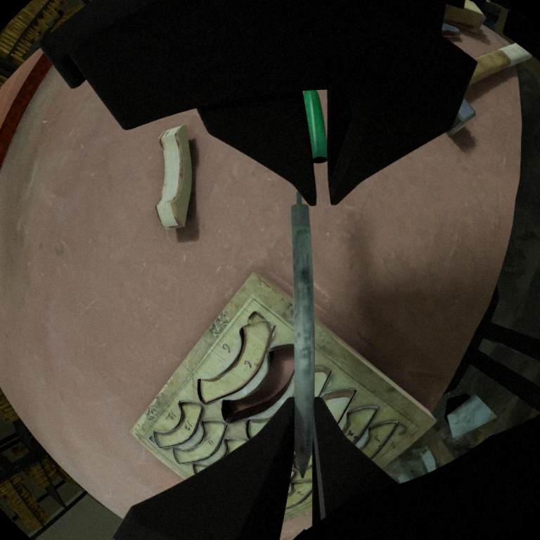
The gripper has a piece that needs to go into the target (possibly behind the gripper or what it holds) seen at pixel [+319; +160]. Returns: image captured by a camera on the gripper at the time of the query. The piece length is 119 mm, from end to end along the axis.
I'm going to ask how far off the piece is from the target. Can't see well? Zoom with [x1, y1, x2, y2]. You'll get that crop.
[180, 110, 370, 300]
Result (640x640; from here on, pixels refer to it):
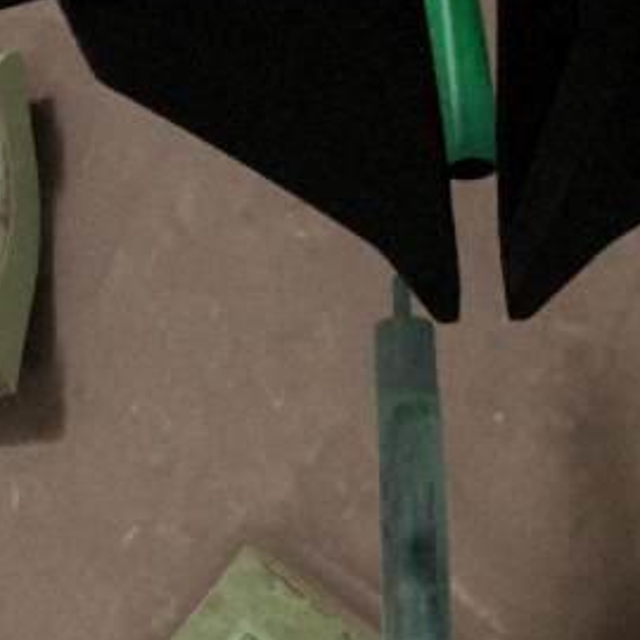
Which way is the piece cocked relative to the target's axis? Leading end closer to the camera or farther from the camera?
Farther
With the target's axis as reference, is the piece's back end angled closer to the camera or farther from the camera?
Closer
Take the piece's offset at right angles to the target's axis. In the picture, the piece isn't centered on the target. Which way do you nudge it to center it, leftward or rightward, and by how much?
Rightward, 10.3 mm
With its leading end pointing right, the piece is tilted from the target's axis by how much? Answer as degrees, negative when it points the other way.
0
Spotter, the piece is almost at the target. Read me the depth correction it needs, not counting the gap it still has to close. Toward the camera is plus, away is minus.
-17.6 mm
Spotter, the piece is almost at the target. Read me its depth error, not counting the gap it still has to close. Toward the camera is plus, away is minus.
+17.6 mm
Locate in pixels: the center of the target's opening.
(469, 169)
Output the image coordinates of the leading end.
(400, 274)
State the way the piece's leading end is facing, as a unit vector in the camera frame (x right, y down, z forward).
[-0.02, -0.99, 0.16]
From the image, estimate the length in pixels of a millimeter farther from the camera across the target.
2.7
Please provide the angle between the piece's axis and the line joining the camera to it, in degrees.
63
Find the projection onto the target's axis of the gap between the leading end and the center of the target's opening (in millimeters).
21.0
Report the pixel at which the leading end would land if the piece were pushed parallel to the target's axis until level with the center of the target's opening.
(388, 120)
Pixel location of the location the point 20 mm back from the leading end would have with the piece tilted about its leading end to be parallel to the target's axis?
(409, 438)
